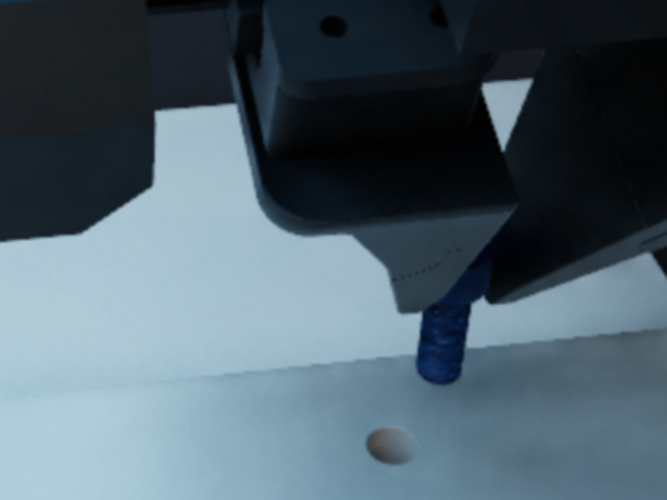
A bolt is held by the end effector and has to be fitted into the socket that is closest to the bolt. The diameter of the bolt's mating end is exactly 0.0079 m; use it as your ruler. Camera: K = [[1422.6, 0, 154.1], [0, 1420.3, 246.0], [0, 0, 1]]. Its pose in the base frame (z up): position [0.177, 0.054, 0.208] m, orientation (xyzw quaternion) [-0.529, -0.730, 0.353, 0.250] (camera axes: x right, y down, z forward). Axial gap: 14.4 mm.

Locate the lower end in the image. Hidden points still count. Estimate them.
(438, 369)
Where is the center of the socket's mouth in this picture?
(392, 445)
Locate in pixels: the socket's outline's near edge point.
(389, 463)
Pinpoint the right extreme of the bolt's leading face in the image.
(461, 372)
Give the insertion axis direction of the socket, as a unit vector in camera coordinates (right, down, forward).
[0.01, 0.78, 0.63]
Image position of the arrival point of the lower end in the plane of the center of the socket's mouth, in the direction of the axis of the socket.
(429, 427)
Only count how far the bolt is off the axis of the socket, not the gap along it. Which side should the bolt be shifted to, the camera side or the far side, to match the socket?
The camera side, 6.0 mm.
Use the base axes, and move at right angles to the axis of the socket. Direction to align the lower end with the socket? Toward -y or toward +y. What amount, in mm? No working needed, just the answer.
5.5 mm -y
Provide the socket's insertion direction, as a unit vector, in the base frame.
[0.00, 0.00, -1.00]
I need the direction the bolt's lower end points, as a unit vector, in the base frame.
[-0.01, 0.01, -1.00]
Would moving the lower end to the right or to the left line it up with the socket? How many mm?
6.0 mm left
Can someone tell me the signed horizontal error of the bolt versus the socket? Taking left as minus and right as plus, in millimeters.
+6.0 mm
